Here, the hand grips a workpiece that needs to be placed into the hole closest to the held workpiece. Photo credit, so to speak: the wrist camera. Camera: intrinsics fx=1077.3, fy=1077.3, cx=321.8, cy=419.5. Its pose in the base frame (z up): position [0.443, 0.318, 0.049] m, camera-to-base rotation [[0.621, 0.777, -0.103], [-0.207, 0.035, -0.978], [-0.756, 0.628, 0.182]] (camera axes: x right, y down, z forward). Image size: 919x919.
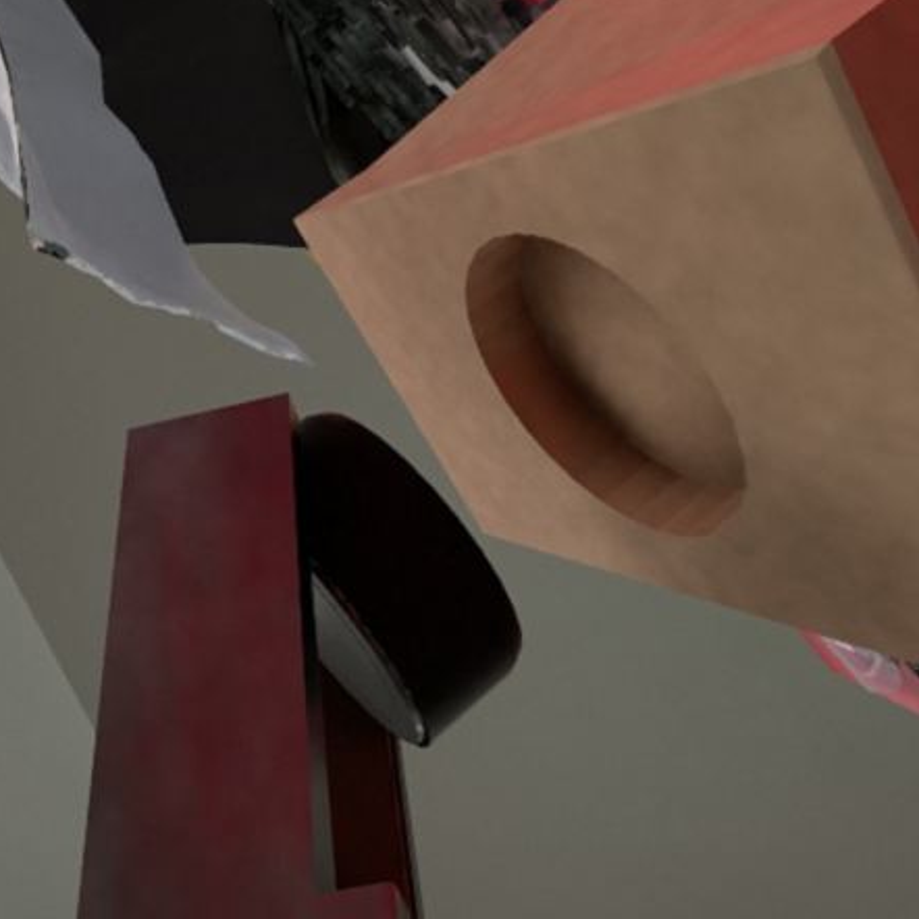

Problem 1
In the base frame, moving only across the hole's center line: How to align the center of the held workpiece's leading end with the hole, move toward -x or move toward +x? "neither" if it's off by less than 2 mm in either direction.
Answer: neither
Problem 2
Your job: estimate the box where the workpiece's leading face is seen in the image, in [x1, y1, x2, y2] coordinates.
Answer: [312, 407, 527, 663]
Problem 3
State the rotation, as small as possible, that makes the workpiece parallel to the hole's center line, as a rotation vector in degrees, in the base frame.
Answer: [0, 0, 0]
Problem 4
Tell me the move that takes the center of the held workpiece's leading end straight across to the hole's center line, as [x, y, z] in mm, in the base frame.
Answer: [-0.5, 11.6, -5.8]
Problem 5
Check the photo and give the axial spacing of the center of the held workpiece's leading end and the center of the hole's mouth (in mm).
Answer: 21 mm
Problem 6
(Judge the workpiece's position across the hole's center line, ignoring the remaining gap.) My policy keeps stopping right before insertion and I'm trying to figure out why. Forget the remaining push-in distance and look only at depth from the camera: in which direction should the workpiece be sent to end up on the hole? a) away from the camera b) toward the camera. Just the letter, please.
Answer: b
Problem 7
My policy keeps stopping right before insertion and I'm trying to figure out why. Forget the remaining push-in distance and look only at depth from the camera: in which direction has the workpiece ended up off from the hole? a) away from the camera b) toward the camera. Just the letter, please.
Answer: a
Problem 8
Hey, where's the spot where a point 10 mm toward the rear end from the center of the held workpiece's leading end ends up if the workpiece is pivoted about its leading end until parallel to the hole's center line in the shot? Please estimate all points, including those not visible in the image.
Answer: (342, 593)
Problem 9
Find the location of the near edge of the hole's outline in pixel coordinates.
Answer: (671, 325)
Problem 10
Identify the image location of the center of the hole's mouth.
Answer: (591, 391)
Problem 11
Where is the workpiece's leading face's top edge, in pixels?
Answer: (313, 414)
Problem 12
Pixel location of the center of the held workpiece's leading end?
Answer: (413, 536)
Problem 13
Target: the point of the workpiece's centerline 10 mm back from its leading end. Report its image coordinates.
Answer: (342, 594)
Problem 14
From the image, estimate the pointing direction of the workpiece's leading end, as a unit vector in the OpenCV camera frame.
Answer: [0.77, -0.58, 0.27]
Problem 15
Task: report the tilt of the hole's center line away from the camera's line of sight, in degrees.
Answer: 62 degrees
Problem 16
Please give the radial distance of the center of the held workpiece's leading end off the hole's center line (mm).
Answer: 13 mm
